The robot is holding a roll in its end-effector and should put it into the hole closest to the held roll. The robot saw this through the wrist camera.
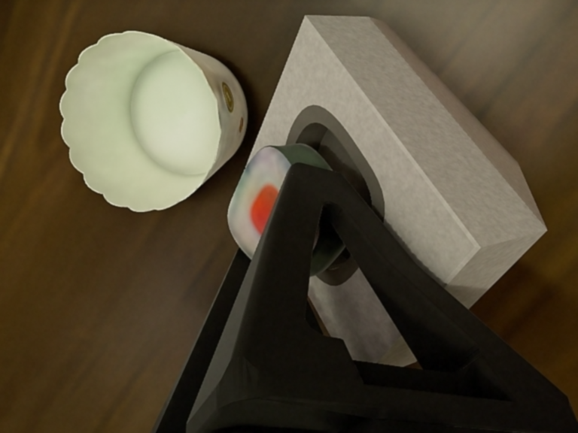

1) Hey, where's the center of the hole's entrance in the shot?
(322, 197)
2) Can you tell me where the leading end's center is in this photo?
(307, 210)
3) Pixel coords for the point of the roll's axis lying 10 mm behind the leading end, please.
(280, 215)
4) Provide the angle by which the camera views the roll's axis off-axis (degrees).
48
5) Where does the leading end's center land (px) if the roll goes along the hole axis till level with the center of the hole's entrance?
(318, 208)
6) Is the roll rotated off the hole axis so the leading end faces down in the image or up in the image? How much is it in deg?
1° down
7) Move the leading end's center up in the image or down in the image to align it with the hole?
Up
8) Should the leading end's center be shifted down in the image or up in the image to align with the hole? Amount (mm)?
2.8 mm up
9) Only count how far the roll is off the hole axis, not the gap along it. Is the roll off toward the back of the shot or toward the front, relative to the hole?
Toward the back
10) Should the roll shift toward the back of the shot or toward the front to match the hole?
Toward the front
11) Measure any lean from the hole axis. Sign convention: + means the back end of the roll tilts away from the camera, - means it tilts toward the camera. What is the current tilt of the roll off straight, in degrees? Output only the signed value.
-9
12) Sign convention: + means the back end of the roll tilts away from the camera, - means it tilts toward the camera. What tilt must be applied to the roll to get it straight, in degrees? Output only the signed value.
+9
